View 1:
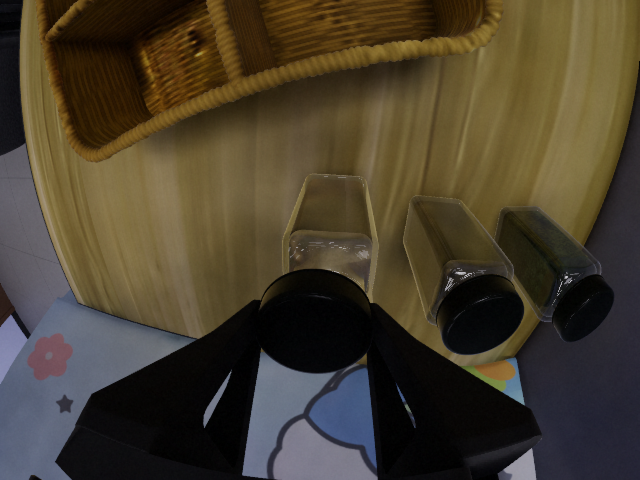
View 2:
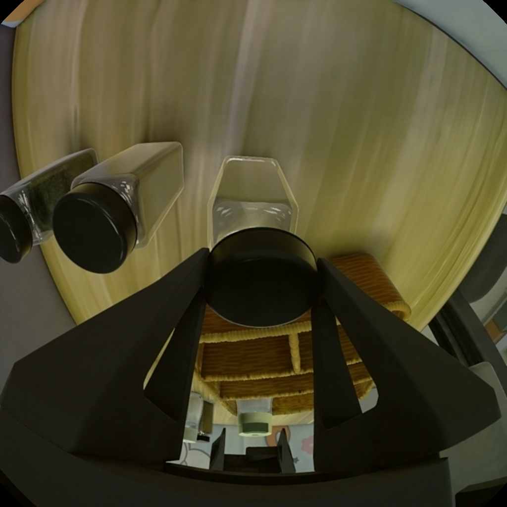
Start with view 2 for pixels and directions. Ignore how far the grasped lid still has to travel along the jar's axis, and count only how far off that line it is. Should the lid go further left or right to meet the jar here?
left

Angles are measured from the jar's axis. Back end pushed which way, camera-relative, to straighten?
Toward the camera.

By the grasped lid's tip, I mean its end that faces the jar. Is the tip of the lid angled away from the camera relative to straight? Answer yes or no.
no
